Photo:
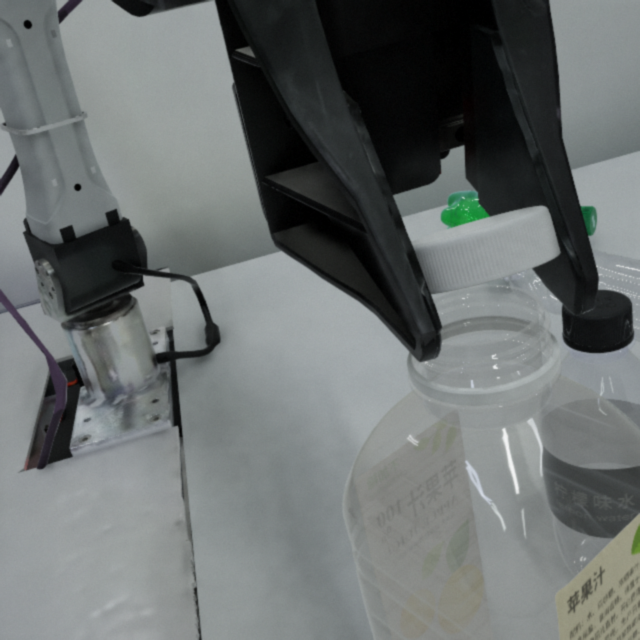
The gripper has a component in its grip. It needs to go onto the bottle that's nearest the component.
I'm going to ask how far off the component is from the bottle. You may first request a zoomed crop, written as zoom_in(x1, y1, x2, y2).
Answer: zoom_in(280, 70, 610, 400)
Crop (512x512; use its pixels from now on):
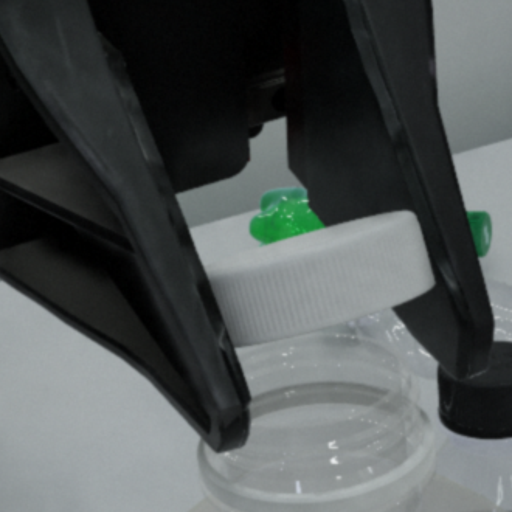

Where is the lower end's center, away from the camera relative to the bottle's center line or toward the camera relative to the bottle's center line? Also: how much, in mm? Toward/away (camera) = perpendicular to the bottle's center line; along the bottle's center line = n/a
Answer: Away, 1 mm

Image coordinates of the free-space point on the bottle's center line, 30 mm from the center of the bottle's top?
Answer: (282, 210)

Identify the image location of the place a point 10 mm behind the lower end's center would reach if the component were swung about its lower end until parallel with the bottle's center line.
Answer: (309, 259)

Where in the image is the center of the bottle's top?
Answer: (303, 376)

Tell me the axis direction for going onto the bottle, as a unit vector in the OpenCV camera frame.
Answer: [0.21, 0.88, 0.43]

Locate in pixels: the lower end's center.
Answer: (316, 314)

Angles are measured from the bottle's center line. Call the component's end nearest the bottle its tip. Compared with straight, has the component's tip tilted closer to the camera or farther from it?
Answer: Closer to the camera.

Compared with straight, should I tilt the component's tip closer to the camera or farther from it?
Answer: Farther from the camera.

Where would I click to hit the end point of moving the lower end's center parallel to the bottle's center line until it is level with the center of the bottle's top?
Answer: (323, 371)

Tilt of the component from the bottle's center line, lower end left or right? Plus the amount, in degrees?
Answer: Right, 8°

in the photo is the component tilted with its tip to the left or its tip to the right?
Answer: right

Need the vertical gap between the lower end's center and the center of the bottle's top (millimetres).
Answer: 11 mm

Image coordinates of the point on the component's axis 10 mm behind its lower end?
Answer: (300, 256)

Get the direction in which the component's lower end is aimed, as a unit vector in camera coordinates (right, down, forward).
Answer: [0.29, 0.95, 0.13]

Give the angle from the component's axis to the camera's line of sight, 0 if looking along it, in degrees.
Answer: 83°

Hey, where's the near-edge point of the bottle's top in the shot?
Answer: (309, 427)
